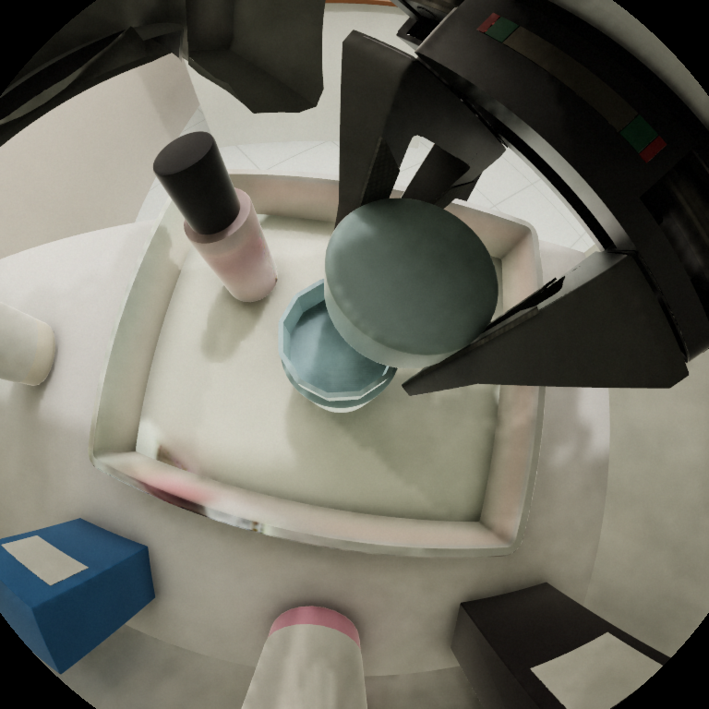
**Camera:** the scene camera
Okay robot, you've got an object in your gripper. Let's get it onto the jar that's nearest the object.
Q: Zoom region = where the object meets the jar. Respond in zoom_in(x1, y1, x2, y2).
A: zoom_in(260, 150, 640, 530)
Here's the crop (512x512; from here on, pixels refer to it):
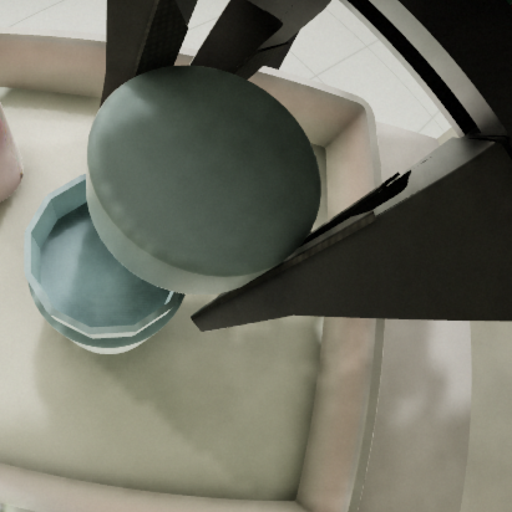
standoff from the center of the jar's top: 7.7 mm
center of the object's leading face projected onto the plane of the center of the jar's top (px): [185, 208]
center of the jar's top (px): [107, 248]
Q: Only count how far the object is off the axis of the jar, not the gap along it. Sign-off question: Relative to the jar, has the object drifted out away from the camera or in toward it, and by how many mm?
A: Out away from the camera, 13.4 mm
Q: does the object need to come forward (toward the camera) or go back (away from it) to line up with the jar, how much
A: forward, 13.4 mm
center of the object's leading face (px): [191, 193]
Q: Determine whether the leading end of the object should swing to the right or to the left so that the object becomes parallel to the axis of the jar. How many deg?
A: 3° right
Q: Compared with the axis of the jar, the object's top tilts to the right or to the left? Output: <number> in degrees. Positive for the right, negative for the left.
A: 3
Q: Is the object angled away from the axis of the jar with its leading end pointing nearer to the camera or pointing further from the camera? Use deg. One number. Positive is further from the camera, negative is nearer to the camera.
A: -3
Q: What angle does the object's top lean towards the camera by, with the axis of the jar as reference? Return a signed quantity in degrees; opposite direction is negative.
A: -3
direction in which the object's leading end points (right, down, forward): [-0.10, 0.25, 0.96]
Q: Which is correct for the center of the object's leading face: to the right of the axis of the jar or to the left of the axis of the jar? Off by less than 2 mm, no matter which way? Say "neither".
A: right
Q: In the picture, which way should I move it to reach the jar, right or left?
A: left
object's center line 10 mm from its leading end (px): [205, 169]
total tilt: 4°
